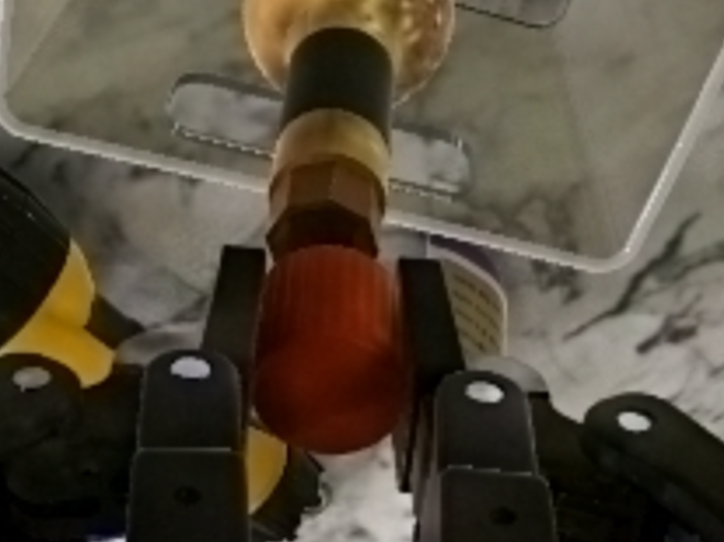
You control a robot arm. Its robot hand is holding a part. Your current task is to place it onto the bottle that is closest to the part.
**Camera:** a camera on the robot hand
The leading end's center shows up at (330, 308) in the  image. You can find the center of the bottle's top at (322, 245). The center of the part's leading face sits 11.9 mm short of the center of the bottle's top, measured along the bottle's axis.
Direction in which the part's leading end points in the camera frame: [-0.03, -0.52, 0.85]
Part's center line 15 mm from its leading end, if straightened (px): (325, 375)
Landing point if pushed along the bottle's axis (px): (335, 260)

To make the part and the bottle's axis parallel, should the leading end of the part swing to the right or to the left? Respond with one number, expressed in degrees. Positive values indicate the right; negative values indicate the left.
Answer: 1

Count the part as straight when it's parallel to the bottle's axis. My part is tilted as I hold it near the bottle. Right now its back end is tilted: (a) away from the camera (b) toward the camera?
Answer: b

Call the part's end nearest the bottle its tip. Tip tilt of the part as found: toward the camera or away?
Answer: As found, the tip is tilted 8° away from the camera.

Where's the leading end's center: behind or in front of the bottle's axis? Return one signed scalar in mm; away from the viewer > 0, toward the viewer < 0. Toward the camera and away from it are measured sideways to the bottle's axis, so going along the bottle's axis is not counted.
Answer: 2.9

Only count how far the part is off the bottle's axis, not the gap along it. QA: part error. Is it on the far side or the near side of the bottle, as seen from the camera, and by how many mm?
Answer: Far side, 2.9 mm
